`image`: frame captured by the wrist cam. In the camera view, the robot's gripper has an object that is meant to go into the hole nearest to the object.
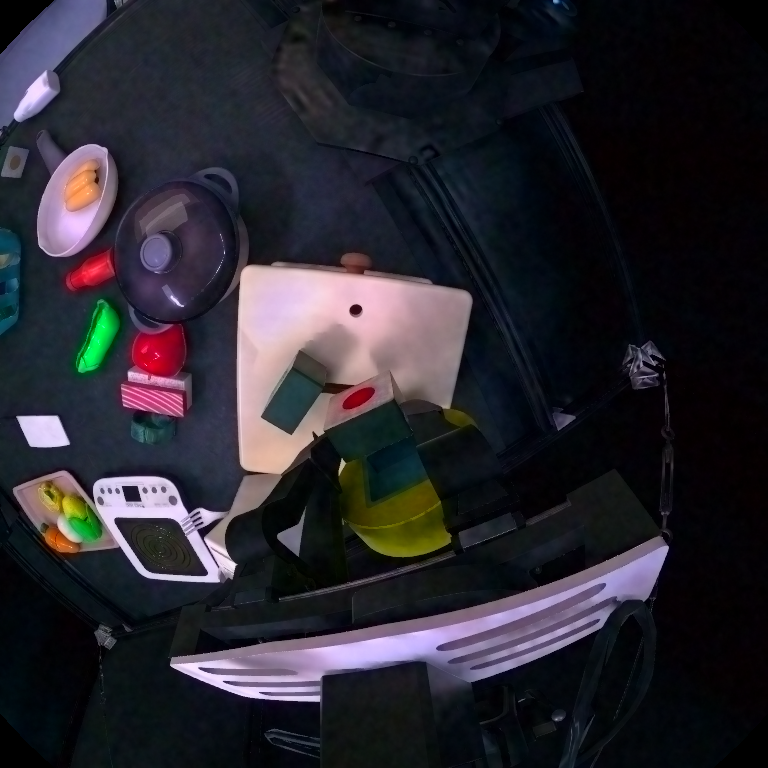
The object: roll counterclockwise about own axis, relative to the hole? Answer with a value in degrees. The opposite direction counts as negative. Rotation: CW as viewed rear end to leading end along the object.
-4
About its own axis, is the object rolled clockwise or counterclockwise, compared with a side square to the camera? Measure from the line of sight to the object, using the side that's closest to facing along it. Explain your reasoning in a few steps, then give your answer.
Across its leading end, its midline runs from (346, 444) to (409, 416)
Square to the camera, that would run from (347, 448) to (407, 412)
So it's rolled about 14° clockwise
Answer: Clockwise
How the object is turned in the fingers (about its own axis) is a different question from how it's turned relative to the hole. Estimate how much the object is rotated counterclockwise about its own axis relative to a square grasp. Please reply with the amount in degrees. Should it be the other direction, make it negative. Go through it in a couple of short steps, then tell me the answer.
Across its leading end, its midline runs from (346, 444) to (409, 416)
Square in the fingers, that would run from (346, 443) to (409, 416)
So it's rolled about 0°
Answer: 0
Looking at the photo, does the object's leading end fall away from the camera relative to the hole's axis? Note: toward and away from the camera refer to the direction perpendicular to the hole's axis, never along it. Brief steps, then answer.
Leading end at (377, 430), hole at (402, 460)
Gap along the axis ≈ 13.6 mm
Pushed straight in, it lands at (390, 449)
Its miss has a component of 16.5 px away from the camera
Scale that way ≈ 1.03 px/mm
Offset = 16.5 / 1.03 = 16.0 mm
Answer: Yes
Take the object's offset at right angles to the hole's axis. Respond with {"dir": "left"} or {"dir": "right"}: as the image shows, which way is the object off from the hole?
{"dir": "left"}
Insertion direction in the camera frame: [0.49, 0.79, 0.37]
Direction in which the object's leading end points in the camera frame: [0.44, 0.82, 0.38]
